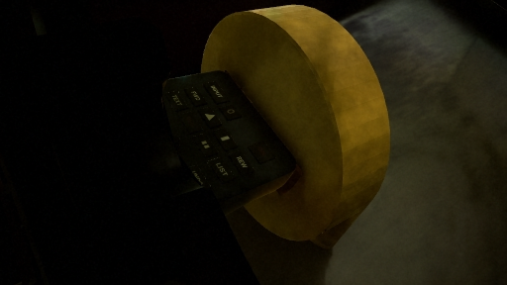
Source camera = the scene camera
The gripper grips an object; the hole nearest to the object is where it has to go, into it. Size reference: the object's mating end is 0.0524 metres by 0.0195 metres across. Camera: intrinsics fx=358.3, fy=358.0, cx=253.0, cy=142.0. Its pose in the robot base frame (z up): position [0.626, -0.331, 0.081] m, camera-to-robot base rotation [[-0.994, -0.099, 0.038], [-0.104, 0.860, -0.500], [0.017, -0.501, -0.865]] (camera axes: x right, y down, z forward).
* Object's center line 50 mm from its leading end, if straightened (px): x=128, y=171
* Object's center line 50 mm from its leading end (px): x=128, y=168

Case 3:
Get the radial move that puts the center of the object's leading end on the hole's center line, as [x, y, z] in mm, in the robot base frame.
[1.5, 0.0, -4.4]

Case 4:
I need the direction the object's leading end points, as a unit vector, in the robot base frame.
[-0.74, -0.58, -0.32]

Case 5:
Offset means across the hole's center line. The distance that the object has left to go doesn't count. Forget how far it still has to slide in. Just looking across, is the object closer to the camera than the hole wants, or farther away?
closer

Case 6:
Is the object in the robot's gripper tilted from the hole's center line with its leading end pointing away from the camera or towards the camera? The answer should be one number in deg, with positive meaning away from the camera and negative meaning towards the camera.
+3

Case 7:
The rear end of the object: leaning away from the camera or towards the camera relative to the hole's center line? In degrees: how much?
Towards, 3°
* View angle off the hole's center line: 60°
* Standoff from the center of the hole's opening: 1.5 mm
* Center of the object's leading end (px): x=255, y=128

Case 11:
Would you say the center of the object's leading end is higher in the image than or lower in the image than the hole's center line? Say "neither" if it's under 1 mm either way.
Higher
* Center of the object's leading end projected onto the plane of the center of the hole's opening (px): x=258, y=127

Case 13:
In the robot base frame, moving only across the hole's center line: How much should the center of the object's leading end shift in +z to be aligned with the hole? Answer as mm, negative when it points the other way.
-4.4

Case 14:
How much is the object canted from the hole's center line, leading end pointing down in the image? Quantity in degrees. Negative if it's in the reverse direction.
+1

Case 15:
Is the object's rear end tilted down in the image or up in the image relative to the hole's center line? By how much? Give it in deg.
Up, 1°
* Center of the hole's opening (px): x=254, y=133
